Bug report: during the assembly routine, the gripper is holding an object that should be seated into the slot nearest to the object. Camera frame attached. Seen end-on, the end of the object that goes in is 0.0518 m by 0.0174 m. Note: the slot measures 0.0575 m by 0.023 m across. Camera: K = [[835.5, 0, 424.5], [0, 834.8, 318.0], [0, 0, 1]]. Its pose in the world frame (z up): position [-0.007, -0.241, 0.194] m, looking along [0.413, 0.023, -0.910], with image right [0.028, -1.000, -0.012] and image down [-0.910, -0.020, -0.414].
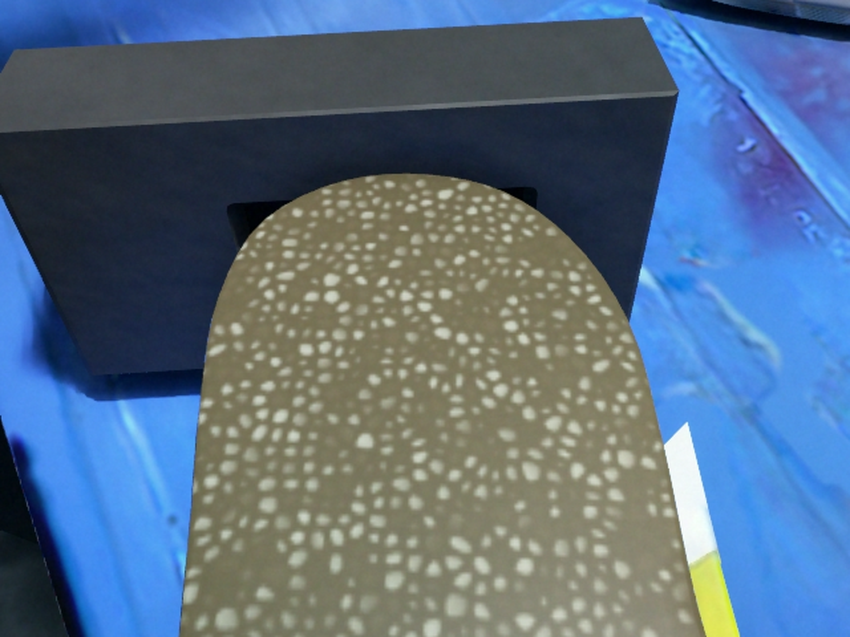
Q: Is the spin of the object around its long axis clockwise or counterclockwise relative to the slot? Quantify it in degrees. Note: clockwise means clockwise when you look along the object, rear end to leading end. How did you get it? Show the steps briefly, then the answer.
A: Across its leading end, its midline runs from (357, 205) to (466, 206)
Matched to the slot, that would run from (357, 206) to (466, 205)
So it's rolled about 1° clockwise
So: clockwise, 1°
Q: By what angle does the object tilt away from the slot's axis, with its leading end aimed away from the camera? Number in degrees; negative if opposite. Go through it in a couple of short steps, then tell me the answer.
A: Leading end at (411, 206)
50 mm back along its center line: (402, 444)
If it were straight, that would be at (427, 424)
The difference has a component of 20.8 px away from the camera
At about 4.1 px/mm, that's 20.8 / 4.1 = 5.1 mm
Its rear end leans asin(5.1 / 50) = 6° that way, so its leading end points towards the camera
So: -6
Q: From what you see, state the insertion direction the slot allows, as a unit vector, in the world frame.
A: [0.94, 0.09, -0.33]
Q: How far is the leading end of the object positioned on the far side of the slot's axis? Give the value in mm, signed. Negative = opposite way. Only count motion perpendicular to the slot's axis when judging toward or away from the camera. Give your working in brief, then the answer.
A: Leading end at (411, 206), slot at (385, 242)
Gap along the axis ≈ 1.1 mm
Pushed straight in, it lands at (411, 202)
Its miss has a component of 38.7 px towards the camera
Scale that way ≈ 4.11 px/mm
Offset = 38.7 / 4.11 = 9.4 mm
So: -9.4
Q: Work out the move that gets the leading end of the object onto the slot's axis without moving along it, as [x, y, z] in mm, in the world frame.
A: [-3.6, 5.1, -8.8]
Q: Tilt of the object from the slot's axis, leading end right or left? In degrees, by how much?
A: right, 4°
